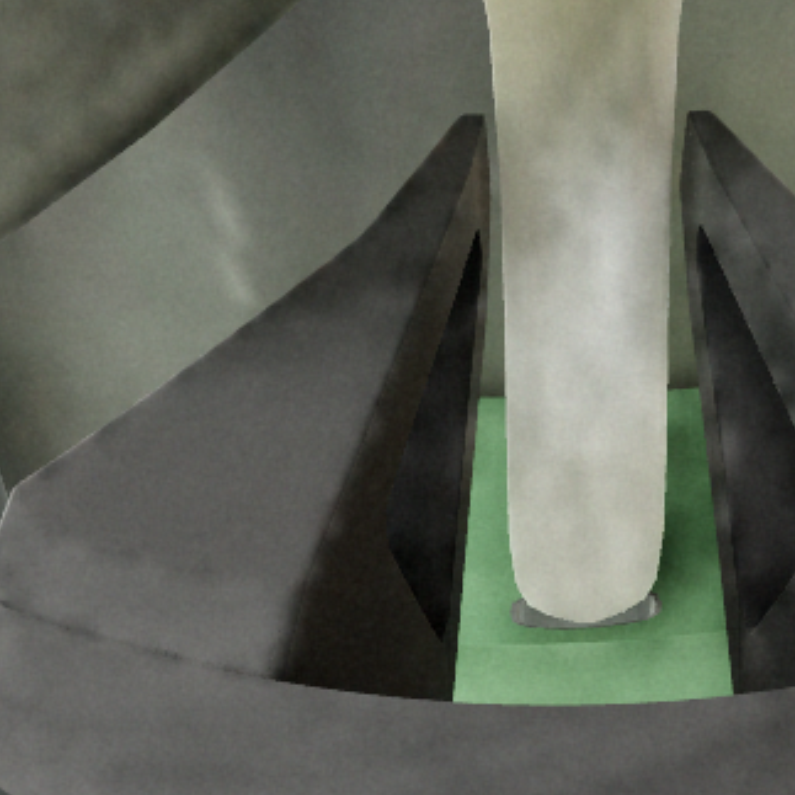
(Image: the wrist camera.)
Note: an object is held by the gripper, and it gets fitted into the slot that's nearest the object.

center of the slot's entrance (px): (586, 609)
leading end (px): (586, 606)
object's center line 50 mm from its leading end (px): (587, 445)
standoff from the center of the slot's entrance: 3 mm
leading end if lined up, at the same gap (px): (586, 600)
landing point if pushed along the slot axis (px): (586, 615)

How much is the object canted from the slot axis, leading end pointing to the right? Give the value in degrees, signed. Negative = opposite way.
0

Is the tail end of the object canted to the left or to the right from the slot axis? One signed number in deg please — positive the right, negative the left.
0

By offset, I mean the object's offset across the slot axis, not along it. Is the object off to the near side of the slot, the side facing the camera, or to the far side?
near

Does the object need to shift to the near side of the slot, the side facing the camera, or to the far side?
far
